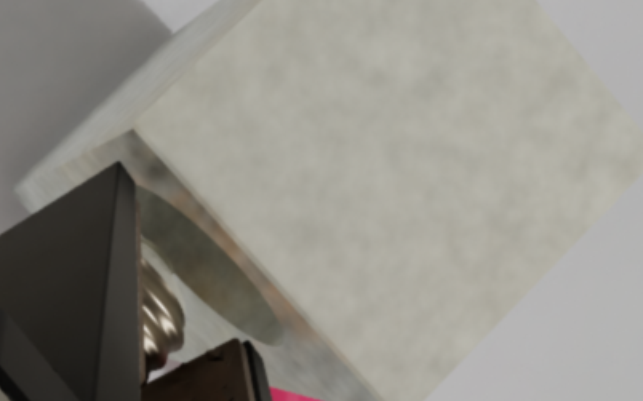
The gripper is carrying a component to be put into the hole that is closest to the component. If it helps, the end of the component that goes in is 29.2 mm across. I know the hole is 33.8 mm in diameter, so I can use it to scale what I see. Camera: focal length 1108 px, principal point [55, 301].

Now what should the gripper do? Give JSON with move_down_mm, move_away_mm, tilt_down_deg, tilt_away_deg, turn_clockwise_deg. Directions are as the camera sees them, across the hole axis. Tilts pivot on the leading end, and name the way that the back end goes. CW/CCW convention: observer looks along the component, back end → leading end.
{"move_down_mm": 5.6, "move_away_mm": 0.3, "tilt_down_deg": 0, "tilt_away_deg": 7, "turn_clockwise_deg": 0}
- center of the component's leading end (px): [158, 253]
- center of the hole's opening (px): [199, 265]
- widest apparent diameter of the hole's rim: 226 px
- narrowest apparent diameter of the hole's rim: 51 px
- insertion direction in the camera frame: [0.71, -0.69, 0.11]
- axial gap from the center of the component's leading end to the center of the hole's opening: 3.1 mm
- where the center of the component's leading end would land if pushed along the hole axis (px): [173, 239]
